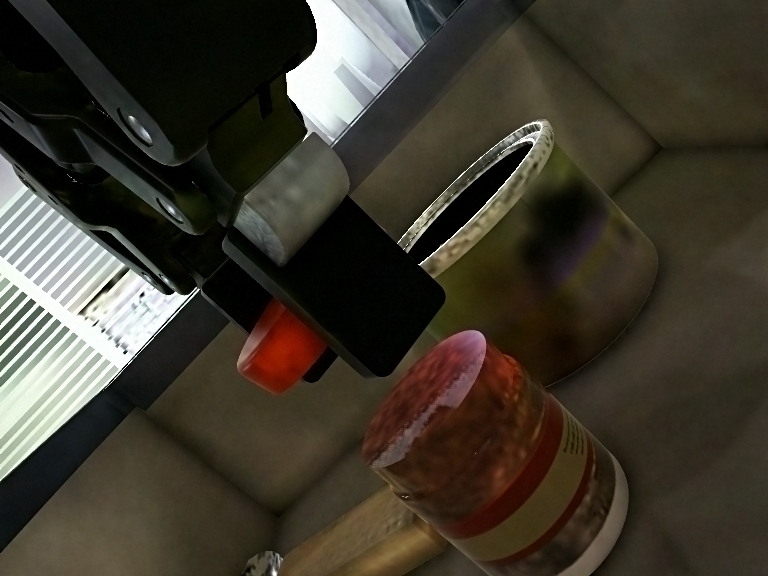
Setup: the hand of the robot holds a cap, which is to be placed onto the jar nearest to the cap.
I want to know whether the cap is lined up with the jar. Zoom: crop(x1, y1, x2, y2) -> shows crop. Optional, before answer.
crop(220, 180, 610, 570)
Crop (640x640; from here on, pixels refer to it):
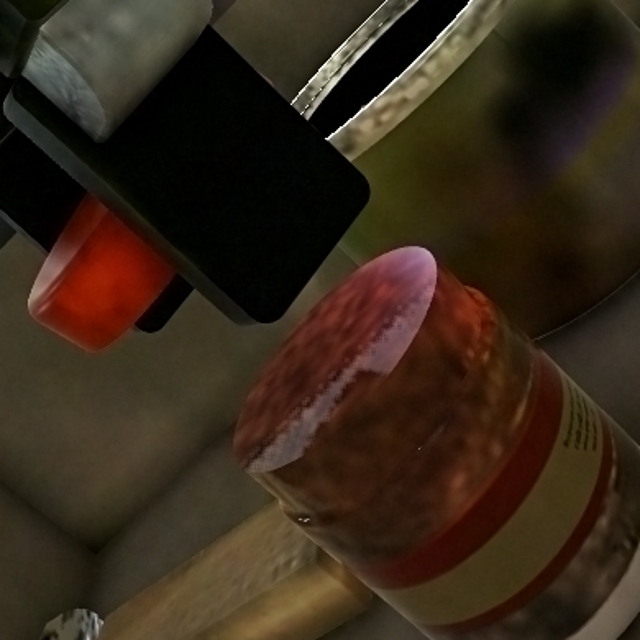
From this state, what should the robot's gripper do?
Tilt the cap's tail end 9° toward the top of the picture and 2° further from the camera, pivoting on its leading end. Then slide it straight on.
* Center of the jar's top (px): [329, 352]
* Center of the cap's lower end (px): [179, 213]
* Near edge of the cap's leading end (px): [205, 235]
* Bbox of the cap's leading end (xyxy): [88, 81, 275, 354]
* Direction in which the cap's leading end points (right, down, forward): [0.80, 0.55, 0.24]
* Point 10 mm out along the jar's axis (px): [279, 307]
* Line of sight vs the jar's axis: 69°
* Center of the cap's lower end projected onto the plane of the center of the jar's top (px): [330, 350]
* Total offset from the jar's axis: 0.5 mm
